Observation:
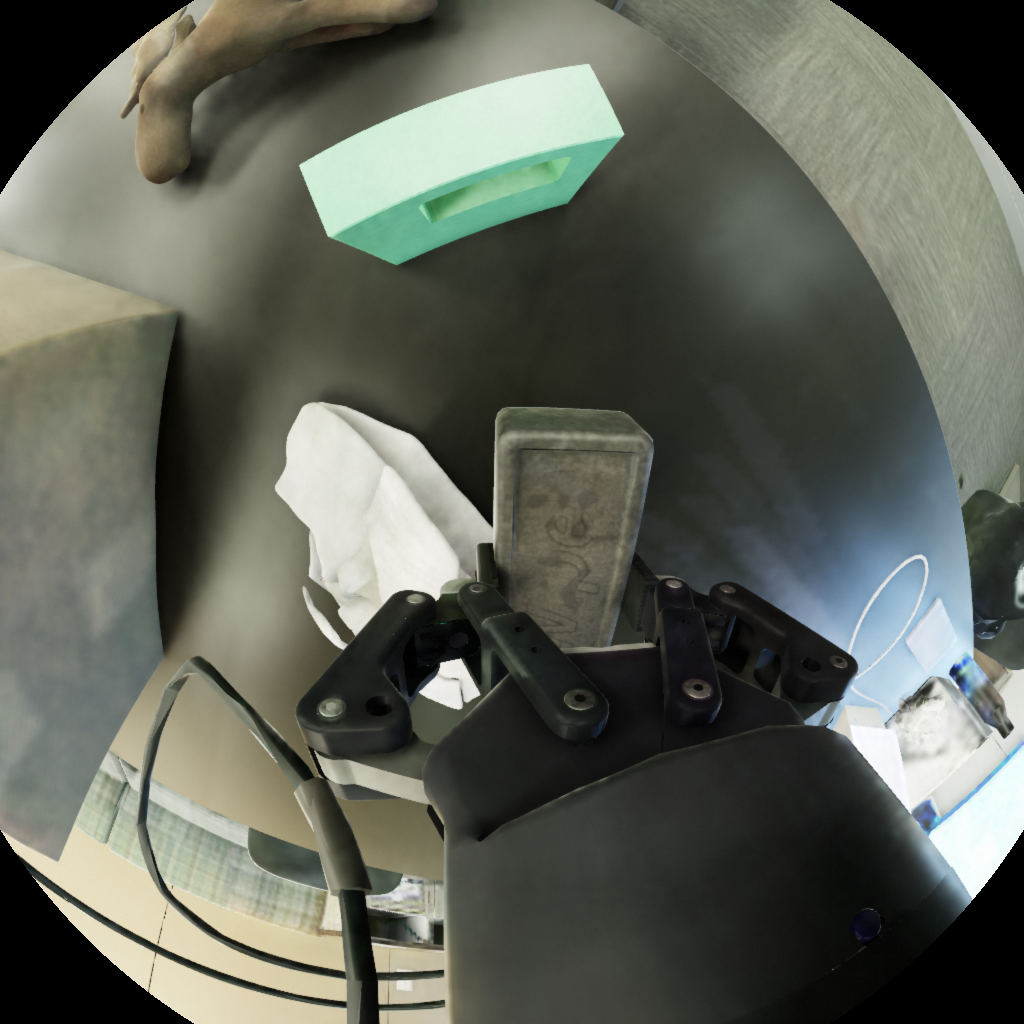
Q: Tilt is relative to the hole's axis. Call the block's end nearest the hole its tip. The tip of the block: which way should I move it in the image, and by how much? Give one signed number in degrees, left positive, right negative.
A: 22°

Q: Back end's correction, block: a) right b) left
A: a

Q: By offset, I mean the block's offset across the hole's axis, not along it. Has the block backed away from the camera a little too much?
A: No

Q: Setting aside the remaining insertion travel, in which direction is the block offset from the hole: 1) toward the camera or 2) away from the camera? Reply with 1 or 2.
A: 1

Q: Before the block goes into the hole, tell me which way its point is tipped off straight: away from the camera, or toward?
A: Away

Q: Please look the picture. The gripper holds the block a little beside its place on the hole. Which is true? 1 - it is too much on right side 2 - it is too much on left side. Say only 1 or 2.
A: 2
